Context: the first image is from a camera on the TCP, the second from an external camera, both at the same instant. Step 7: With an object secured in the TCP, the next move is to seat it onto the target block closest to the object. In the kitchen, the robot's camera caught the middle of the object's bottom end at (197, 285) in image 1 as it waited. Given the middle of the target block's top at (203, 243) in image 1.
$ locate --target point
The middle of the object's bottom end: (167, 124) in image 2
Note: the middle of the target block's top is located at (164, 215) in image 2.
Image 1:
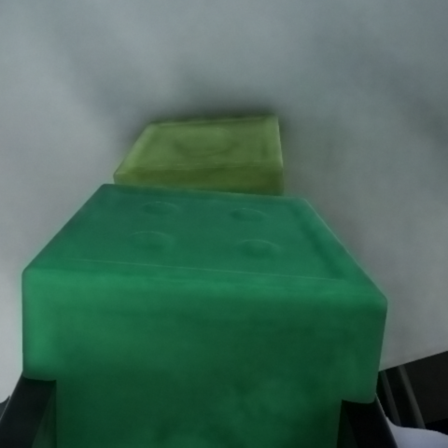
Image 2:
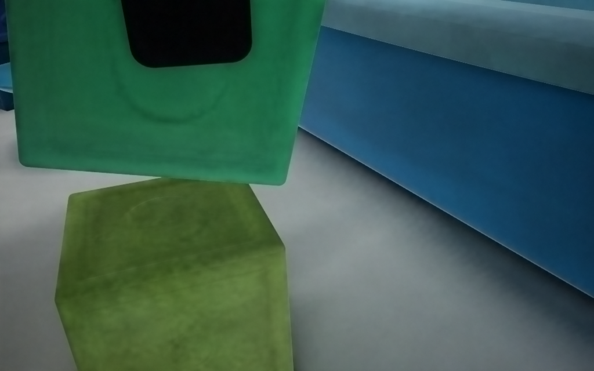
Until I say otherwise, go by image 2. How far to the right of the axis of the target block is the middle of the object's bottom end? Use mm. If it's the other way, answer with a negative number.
+5.0
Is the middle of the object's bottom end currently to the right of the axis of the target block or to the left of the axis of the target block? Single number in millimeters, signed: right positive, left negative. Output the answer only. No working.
+5.0
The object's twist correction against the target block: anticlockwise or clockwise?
The twist correction is anticlockwise.
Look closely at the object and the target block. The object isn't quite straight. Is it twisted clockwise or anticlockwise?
clockwise
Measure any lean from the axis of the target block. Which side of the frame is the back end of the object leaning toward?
Right
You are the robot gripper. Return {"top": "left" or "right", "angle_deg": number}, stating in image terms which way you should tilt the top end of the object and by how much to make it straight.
{"top": "left", "angle_deg": 12}
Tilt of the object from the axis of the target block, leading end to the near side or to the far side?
far side
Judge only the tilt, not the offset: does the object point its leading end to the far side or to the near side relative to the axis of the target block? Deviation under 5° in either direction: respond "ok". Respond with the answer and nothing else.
far side
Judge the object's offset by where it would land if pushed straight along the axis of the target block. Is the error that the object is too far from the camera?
No
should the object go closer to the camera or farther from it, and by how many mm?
farther from the camera, 2.0 mm
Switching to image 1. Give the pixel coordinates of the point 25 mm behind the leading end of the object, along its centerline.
(196, 339)
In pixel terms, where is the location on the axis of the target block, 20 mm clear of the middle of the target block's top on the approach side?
(195, 282)
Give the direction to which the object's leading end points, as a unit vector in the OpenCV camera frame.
[0.03, -0.18, 0.98]
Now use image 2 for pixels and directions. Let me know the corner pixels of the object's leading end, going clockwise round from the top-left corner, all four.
(75, 72), (262, 95), (286, 190), (17, 169)
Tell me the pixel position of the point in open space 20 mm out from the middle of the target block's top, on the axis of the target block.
(152, 150)
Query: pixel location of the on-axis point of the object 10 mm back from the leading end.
(170, 87)
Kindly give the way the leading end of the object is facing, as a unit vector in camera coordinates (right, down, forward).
[-0.19, 0.84, 0.51]
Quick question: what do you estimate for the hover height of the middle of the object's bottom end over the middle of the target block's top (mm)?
27.2
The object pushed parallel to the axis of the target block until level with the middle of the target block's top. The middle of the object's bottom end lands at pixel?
(183, 216)
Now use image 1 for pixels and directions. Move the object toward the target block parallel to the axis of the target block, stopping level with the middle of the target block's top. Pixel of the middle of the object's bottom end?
(208, 230)
